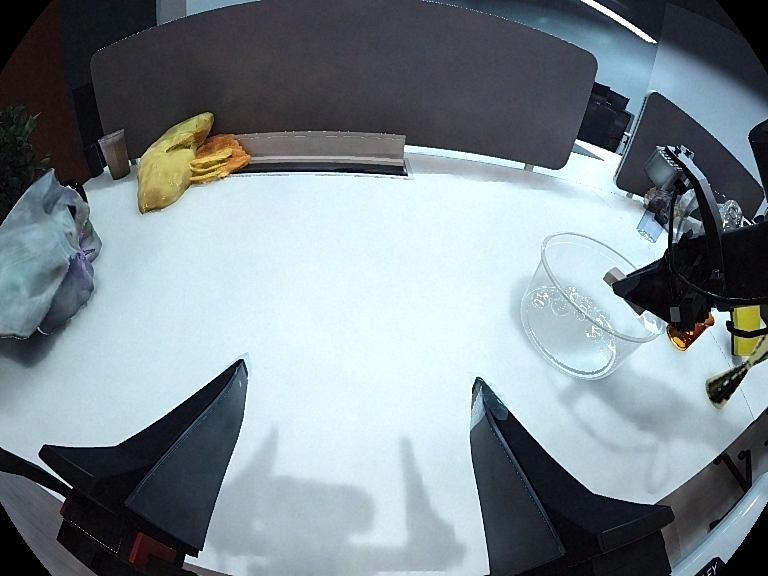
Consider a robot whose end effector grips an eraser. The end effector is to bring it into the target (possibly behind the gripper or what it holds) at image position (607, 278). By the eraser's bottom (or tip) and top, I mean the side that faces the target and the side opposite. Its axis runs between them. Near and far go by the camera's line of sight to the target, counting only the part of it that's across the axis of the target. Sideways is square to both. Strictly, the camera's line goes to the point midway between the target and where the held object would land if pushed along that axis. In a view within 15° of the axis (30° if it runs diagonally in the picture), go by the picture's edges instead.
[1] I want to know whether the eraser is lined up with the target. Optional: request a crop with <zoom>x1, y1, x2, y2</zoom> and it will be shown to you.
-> <zoom>510, 180, 750, 420</zoom>
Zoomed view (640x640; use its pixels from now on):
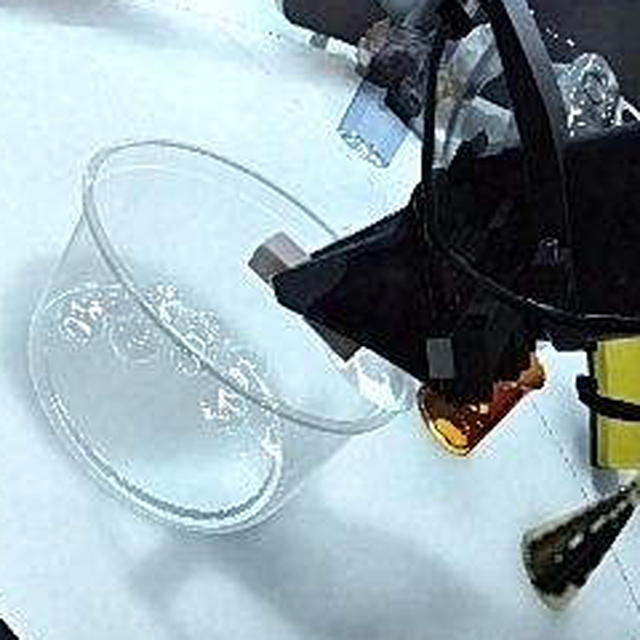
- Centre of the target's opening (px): (261,262)
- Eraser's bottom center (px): (306,304)
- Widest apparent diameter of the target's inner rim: 377 px
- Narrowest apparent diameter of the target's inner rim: 174 px
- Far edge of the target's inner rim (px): (303,206)
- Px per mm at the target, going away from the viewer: 1.2
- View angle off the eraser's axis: 60°
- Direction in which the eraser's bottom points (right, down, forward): [-0.02, 0.70, 0.72]
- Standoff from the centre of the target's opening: 3 mm
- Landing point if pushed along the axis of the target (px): (302,310)

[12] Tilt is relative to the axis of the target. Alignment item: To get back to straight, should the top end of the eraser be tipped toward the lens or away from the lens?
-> The top end should be tipped 4° away from the lens.

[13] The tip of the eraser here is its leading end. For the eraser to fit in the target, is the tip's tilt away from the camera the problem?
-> Yes

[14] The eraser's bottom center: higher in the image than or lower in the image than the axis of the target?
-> Lower

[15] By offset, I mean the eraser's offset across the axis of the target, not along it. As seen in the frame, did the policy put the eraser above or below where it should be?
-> Below

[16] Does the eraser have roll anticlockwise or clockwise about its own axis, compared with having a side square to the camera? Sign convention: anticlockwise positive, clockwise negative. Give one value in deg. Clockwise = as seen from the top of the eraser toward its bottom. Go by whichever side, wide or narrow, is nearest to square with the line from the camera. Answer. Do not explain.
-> -8
